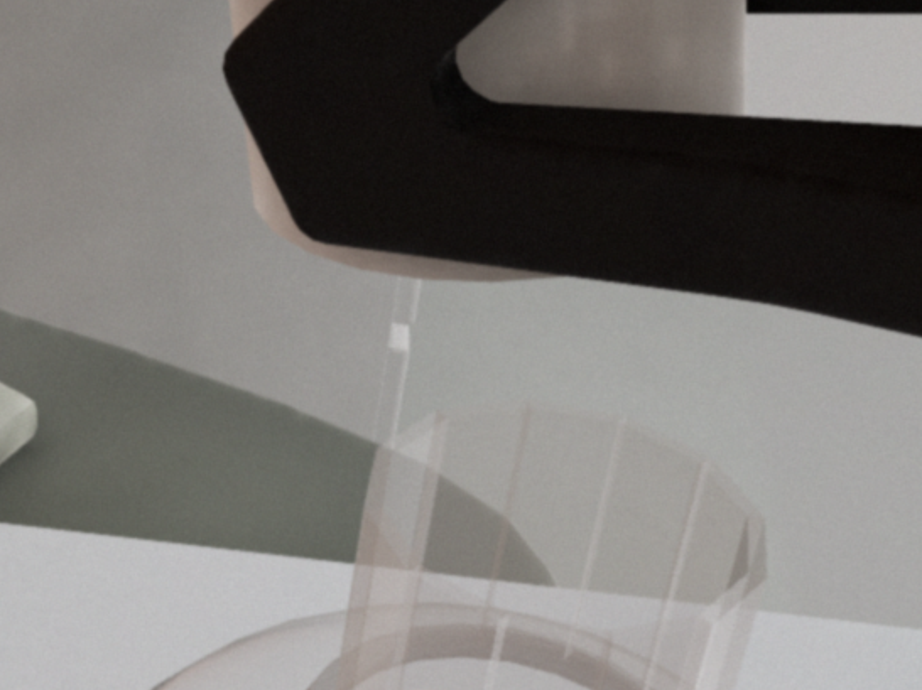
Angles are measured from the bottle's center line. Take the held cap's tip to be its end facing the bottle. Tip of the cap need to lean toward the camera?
No
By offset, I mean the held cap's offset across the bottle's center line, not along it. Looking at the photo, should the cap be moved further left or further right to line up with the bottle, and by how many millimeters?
Further right, 10.6 mm
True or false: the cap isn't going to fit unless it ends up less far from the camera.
True
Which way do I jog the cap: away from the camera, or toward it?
toward
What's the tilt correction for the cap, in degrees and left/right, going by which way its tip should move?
12° left
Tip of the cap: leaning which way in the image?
Right
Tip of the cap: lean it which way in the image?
Left
